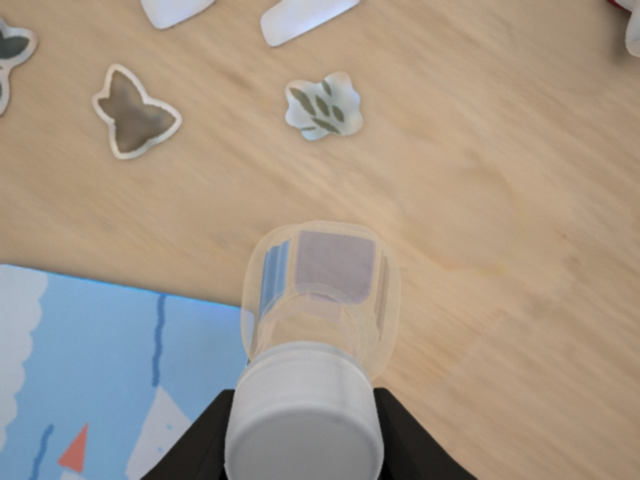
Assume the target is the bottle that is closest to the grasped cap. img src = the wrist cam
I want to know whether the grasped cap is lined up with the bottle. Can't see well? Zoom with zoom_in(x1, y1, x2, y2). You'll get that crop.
zoom_in(200, 250, 430, 480)
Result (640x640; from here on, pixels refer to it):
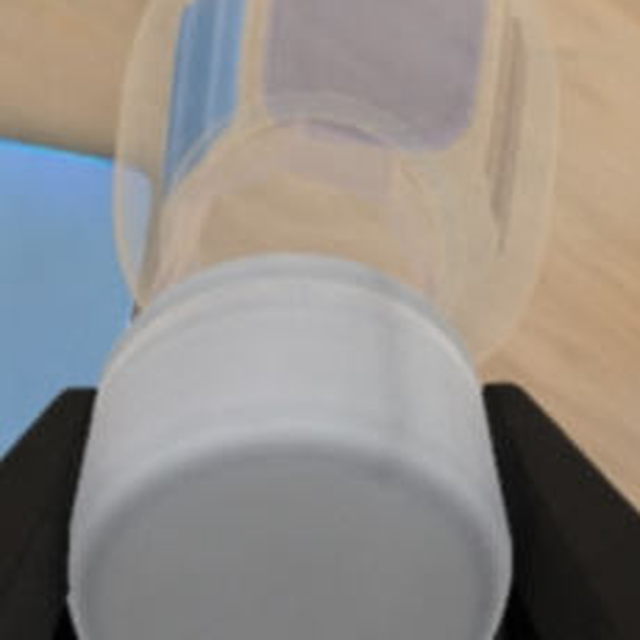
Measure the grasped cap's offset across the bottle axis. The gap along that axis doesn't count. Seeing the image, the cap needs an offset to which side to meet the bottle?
The left
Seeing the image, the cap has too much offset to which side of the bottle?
The right
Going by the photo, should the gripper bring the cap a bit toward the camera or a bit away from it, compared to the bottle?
A bit toward the camera, 5.0 mm.
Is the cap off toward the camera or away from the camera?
away from the camera
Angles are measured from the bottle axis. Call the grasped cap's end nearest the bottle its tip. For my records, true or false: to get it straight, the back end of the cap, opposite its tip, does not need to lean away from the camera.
True
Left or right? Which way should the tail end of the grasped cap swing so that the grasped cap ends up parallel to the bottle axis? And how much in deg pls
Left, 10°
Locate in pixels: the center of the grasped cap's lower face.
(289, 391)
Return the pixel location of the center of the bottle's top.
(292, 297)
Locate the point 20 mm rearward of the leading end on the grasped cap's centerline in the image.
(288, 587)
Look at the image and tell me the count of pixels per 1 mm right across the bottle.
10.7
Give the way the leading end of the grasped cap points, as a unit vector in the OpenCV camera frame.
[-0.03, -0.40, 0.91]
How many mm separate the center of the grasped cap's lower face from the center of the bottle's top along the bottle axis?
9.1 mm
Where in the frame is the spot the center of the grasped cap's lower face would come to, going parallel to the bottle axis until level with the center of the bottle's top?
(299, 353)
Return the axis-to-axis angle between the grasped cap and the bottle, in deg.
21°
